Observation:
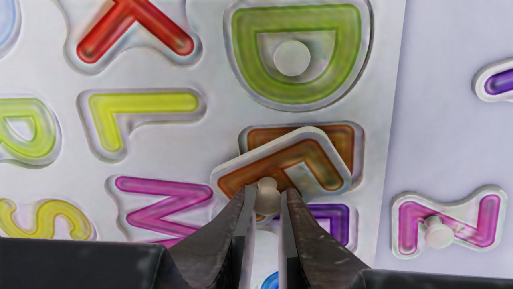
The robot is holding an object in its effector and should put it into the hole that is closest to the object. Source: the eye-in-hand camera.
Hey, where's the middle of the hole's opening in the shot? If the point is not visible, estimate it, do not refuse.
(301, 160)

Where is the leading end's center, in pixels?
(280, 177)

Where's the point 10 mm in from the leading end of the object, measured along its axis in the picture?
(279, 197)

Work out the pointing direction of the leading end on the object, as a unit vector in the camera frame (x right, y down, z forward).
[0.05, -0.62, 0.79]

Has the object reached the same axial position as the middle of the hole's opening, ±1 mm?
No

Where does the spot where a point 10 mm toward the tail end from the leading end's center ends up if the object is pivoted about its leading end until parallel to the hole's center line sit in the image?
(280, 195)

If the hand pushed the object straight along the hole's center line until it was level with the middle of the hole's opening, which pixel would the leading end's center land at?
(280, 160)

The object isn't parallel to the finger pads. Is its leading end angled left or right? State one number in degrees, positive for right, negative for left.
-0.2

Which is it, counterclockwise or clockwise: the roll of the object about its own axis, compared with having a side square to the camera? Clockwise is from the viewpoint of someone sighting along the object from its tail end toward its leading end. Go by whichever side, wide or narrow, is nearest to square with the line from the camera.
Counterclockwise

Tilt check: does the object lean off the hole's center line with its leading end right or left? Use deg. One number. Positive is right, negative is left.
0.8

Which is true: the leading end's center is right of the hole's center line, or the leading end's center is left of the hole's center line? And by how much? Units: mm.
7.7 mm left

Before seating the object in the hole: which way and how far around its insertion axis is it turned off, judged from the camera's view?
counterclockwise 26.8°

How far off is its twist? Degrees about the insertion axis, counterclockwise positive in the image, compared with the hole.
+26.8

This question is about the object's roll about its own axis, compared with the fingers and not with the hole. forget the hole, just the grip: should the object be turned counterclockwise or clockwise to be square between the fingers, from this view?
clockwise

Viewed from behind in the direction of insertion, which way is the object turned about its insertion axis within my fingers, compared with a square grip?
Anticlockwise

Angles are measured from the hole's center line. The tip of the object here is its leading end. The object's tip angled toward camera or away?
toward

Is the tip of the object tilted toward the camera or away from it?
toward
